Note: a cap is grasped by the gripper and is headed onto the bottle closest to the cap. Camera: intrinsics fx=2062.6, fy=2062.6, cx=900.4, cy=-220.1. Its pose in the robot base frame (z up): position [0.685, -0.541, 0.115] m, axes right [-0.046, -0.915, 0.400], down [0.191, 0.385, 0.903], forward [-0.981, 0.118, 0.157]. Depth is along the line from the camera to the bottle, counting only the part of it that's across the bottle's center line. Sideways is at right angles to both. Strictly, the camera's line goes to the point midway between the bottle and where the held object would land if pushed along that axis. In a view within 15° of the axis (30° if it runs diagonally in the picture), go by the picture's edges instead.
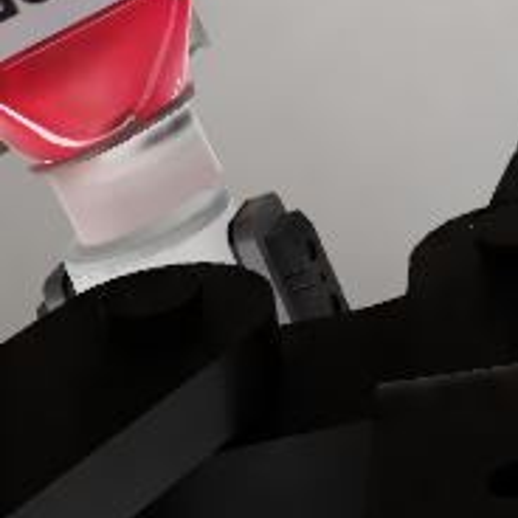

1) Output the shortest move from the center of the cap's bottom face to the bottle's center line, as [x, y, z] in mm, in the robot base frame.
[18.8, -14.2, 0.0]
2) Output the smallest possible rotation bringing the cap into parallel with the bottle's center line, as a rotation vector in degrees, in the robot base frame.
[6, 2, 0]
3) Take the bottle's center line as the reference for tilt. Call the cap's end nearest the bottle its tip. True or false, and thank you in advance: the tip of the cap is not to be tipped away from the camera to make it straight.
False
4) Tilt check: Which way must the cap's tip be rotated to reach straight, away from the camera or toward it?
The tip must be rotated 5° away from the camera.
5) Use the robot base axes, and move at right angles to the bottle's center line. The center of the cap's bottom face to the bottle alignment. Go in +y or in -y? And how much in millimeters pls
-y, 14.2 mm
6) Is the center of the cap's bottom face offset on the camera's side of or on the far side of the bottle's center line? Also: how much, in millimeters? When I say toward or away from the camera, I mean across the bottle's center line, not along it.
Hard to tell from this view: probably between 11.0 mm to the far side and 27.0 mm to the far side. A closer look or another angle would help.
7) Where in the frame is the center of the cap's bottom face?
[144, 218]
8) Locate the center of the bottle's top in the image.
[153, 206]
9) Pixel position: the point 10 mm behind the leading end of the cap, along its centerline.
[160, 254]
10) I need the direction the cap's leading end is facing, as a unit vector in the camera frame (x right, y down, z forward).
[-0.31, -0.93, -0.21]
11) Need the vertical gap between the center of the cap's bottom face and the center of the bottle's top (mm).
6.2 mm
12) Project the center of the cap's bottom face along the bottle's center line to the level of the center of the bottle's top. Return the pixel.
[133, 196]
